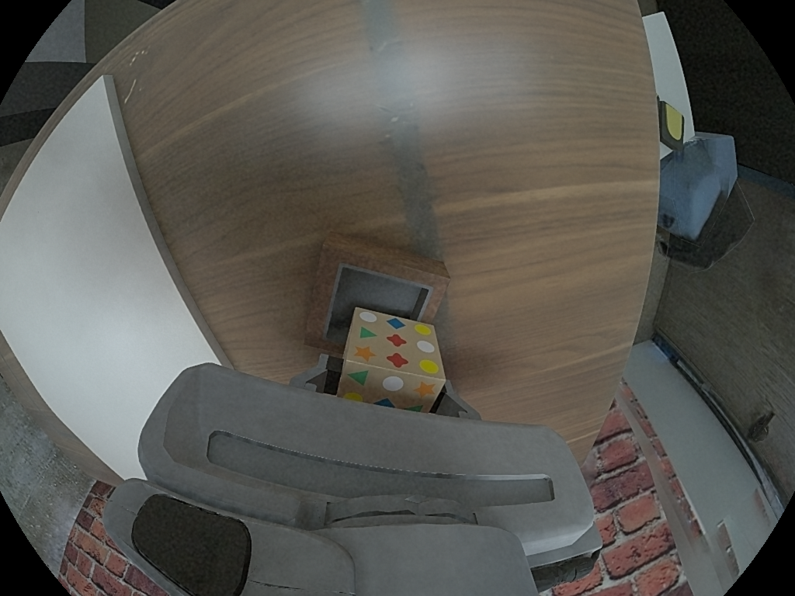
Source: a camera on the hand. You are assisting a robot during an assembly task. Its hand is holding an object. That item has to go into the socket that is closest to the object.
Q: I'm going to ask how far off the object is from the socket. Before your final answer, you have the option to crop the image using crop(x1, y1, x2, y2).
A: crop(260, 220, 500, 460)
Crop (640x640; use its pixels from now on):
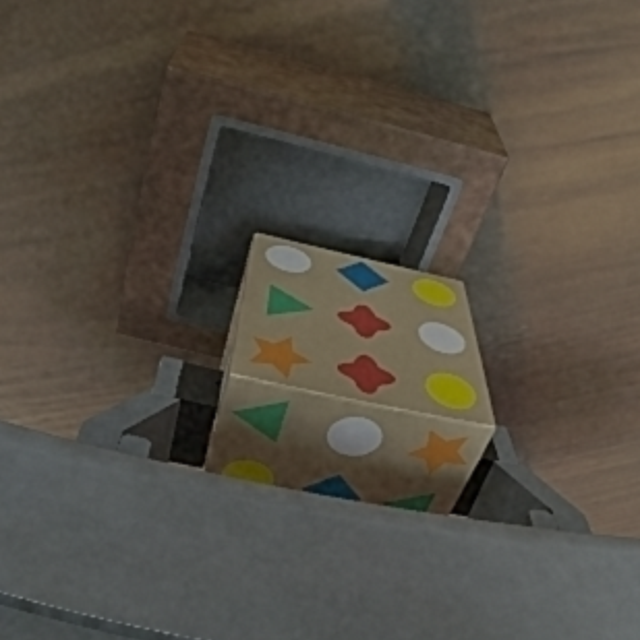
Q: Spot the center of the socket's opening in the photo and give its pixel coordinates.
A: (306, 254)
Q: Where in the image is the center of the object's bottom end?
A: (332, 339)
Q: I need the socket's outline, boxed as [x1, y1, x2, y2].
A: [175, 125, 451, 361]
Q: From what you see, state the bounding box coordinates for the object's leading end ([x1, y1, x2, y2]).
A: [214, 230, 464, 429]
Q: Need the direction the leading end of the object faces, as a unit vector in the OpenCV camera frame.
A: [-0.03, -0.47, 0.88]
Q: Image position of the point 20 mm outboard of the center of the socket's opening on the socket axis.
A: (303, 301)
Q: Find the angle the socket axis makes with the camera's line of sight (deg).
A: 33
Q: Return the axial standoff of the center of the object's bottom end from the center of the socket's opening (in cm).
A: 0.18
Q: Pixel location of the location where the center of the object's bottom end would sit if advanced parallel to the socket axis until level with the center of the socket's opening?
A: (332, 335)
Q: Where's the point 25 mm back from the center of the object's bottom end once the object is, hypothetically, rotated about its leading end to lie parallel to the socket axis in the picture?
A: (333, 404)
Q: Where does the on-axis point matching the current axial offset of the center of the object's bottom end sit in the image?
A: (305, 258)
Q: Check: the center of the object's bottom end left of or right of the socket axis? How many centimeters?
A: 0.72 cm right
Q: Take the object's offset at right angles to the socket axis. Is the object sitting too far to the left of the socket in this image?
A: No
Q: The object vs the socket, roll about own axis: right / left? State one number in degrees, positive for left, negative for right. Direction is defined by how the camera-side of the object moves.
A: +1
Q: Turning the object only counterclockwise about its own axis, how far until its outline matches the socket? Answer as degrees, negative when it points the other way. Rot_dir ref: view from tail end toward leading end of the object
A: -1
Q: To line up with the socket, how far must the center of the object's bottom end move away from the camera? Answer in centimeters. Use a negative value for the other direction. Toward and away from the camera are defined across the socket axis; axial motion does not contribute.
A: -2.55
